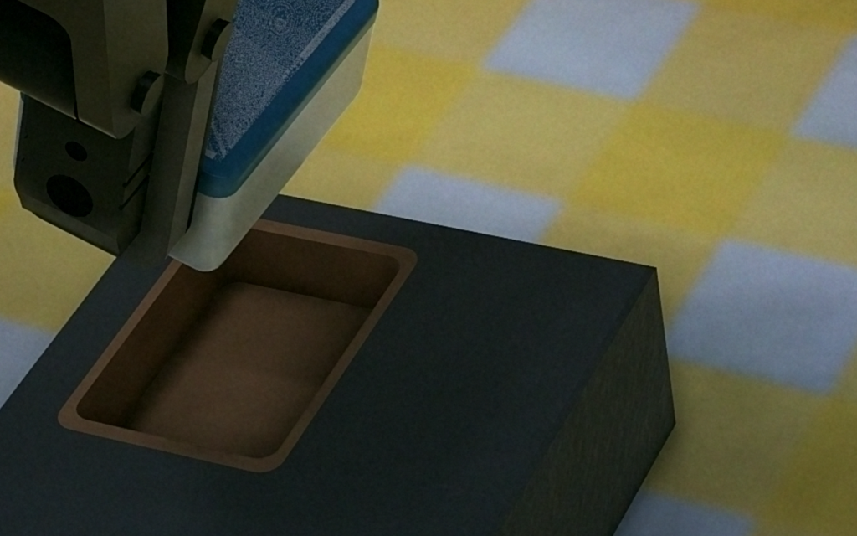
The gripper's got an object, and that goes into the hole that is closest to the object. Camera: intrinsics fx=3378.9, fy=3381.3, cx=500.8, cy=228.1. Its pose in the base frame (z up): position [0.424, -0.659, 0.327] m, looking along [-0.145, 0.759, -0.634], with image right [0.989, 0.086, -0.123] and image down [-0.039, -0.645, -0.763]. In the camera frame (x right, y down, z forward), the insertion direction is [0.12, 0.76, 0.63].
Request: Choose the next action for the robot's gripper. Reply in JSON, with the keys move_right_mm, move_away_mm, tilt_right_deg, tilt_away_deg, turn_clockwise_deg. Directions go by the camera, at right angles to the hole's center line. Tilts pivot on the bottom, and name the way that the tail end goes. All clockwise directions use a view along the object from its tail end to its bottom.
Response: {"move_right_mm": 0.7, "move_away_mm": 3.9, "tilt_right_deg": -15, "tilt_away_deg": 11, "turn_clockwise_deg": -2}
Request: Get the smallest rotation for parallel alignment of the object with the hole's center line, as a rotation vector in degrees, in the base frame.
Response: [-6, -18, 0]
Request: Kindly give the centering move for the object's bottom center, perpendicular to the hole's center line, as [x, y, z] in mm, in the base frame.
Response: [-0.5, 4.0, 0.0]
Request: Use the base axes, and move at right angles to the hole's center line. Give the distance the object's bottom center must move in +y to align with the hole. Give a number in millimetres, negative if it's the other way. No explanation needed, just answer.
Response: 4.0
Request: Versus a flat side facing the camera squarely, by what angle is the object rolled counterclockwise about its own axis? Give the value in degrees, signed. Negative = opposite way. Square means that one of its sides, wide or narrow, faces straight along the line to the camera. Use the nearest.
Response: -23.4
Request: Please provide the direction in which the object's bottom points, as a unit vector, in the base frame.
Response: [-0.31, 0.10, -0.95]
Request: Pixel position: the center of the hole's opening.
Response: (240, 336)
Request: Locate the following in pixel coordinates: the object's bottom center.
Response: (189, 137)
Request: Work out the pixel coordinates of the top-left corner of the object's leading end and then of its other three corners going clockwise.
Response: (169, 0), (362, 94), (210, 284), (6, 181)
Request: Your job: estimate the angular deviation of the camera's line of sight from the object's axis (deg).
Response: 44.4°
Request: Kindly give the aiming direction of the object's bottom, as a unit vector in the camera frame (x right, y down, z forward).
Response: [-0.18, 0.67, 0.72]
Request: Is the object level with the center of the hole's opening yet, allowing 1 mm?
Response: no
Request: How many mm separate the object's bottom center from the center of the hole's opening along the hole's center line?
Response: 39.0 mm
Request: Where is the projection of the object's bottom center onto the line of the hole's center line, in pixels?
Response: (190, 118)
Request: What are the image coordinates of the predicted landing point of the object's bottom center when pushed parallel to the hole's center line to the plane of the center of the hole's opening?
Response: (239, 355)
